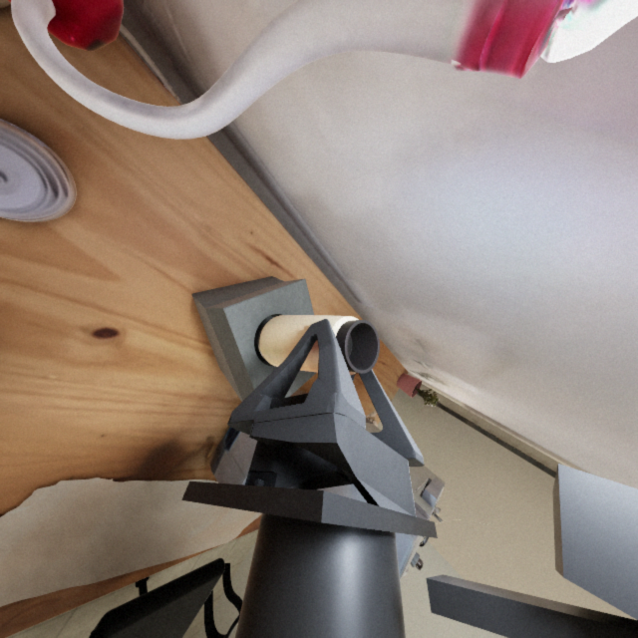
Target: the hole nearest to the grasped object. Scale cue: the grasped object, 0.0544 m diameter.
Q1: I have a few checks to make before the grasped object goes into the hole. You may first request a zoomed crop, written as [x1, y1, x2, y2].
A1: [210, 250, 400, 440]
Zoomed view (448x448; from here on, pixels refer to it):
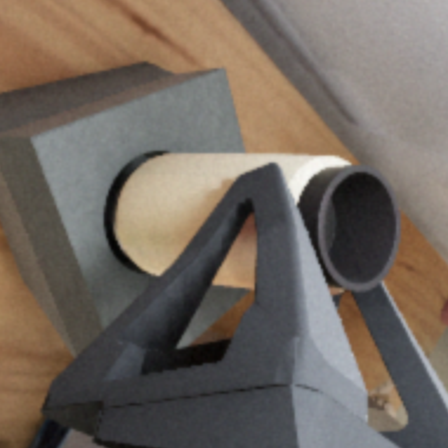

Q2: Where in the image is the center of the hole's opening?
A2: (158, 212)

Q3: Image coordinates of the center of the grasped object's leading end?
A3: (167, 214)

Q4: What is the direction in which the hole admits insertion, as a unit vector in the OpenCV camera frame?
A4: [-0.75, -0.03, 0.66]

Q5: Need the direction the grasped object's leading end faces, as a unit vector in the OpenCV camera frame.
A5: [-0.62, 0.05, 0.78]

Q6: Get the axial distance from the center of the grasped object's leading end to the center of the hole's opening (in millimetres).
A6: 9 mm

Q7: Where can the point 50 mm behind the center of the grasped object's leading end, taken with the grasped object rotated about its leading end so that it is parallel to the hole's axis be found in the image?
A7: (248, 226)

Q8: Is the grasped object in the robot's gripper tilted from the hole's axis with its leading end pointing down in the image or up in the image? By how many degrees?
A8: Down, 2°

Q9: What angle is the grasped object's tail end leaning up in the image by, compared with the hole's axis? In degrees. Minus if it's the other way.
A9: 2

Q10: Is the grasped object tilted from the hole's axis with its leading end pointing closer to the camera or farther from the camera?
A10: Farther
